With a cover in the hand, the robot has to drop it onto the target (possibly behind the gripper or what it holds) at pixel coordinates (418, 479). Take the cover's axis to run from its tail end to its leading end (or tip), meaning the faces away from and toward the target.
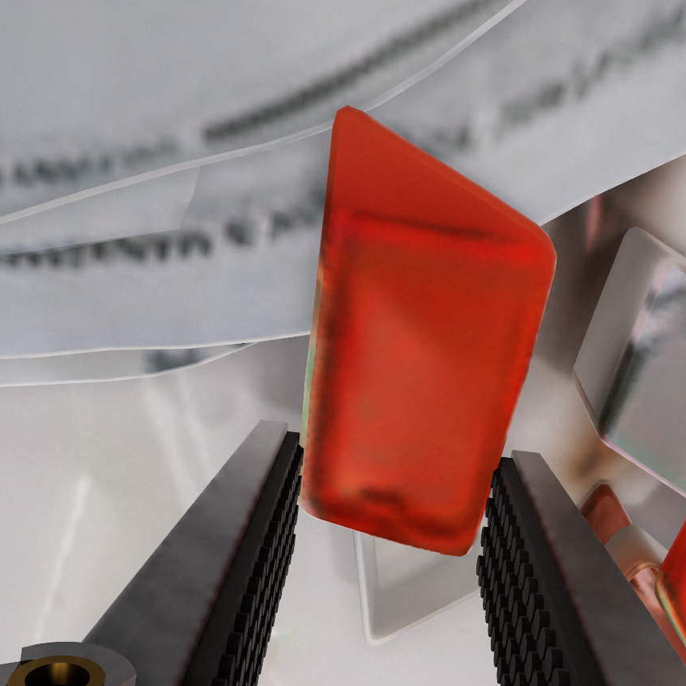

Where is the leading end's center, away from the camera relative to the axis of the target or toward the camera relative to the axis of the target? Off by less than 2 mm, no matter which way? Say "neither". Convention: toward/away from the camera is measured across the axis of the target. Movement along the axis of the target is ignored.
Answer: toward
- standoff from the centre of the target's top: 12 mm
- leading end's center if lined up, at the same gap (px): (418, 518)

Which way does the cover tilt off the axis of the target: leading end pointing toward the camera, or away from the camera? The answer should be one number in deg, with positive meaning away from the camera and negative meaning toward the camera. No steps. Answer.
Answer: -7

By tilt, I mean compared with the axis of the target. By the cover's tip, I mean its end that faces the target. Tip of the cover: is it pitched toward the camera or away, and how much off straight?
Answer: Toward, 7°
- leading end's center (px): (417, 354)
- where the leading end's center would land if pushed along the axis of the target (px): (418, 324)

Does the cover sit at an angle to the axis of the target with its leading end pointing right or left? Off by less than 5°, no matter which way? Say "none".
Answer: none
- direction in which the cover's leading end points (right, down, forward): [0.03, -0.54, 0.84]
